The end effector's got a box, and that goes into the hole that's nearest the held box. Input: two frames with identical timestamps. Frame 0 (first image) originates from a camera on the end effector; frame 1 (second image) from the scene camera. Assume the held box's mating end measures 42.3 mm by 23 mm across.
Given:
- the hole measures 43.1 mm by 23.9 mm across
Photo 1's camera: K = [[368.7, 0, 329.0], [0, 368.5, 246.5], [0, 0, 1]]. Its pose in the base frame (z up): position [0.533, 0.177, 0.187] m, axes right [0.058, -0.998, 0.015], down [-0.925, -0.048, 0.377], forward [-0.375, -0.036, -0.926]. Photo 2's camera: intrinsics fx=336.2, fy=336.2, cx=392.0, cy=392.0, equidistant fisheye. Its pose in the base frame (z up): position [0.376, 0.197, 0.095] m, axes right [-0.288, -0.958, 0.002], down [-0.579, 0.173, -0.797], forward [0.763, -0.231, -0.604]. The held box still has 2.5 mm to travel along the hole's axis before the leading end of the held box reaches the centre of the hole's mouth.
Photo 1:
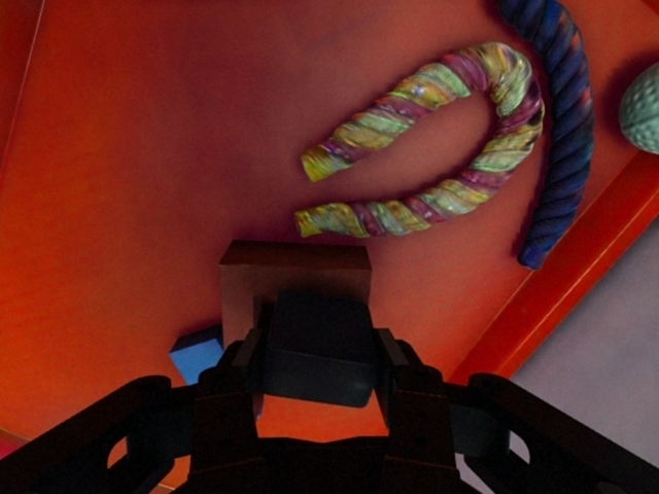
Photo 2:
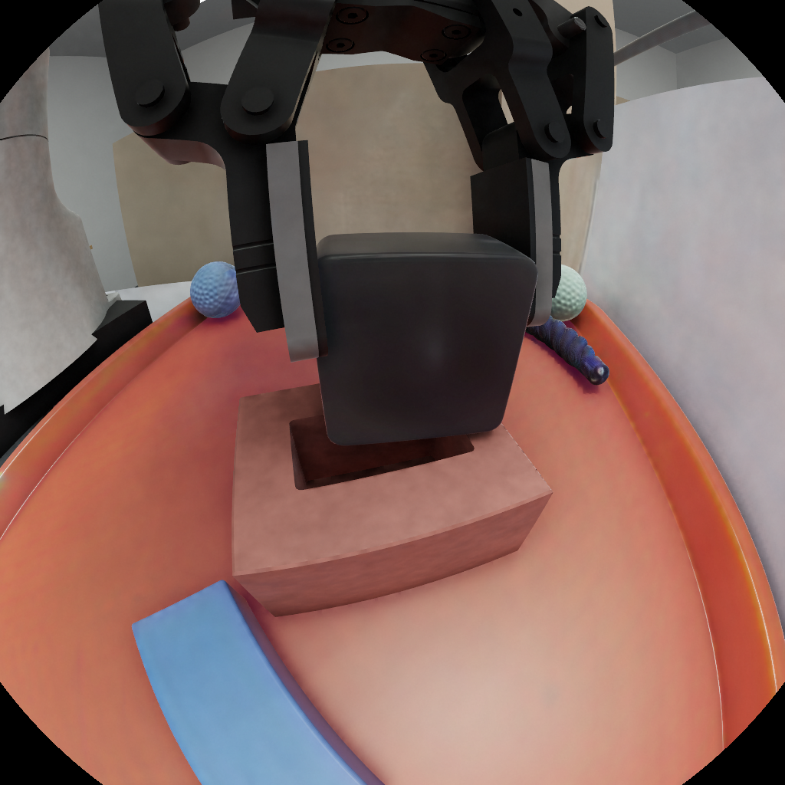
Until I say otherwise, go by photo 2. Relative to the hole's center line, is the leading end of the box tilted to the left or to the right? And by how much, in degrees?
left, 1°

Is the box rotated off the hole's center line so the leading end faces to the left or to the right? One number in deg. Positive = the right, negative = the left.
-1

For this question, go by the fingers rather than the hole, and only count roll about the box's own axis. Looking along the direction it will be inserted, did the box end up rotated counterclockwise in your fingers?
No

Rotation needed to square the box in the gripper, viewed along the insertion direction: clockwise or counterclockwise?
Counterclockwise

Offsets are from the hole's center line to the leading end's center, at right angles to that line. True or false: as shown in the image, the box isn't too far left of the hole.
True

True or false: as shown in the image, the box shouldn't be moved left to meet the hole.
False

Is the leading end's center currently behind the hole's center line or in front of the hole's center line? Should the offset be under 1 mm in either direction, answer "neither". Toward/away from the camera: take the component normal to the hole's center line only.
behind

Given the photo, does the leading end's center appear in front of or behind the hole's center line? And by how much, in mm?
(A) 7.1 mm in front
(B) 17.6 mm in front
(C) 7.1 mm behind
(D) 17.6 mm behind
C

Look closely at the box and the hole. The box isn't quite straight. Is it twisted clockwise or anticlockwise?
clockwise

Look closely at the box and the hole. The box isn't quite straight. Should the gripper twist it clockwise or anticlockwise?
anticlockwise

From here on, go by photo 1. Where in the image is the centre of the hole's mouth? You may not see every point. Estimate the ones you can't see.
(298, 318)

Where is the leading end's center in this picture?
(319, 314)

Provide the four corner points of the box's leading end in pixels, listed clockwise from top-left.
(280, 287), (366, 301), (355, 340), (273, 328)

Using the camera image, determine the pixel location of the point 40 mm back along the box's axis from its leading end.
(319, 375)

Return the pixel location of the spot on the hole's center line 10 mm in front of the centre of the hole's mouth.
(296, 331)

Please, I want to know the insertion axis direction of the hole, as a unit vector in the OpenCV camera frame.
[-0.02, -0.38, 0.93]

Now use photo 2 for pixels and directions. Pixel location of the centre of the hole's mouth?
(377, 436)

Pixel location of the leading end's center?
(410, 410)

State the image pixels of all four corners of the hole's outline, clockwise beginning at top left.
(288, 420), (438, 393), (476, 450), (295, 491)

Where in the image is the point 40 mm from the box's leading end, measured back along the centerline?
(420, 255)

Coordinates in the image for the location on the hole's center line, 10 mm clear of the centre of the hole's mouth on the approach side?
(376, 405)

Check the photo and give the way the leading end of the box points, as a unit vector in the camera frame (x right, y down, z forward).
[-0.02, 0.79, 0.61]

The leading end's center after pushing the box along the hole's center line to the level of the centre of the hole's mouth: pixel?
(410, 417)

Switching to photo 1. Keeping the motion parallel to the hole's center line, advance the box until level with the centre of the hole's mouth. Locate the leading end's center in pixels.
(319, 312)
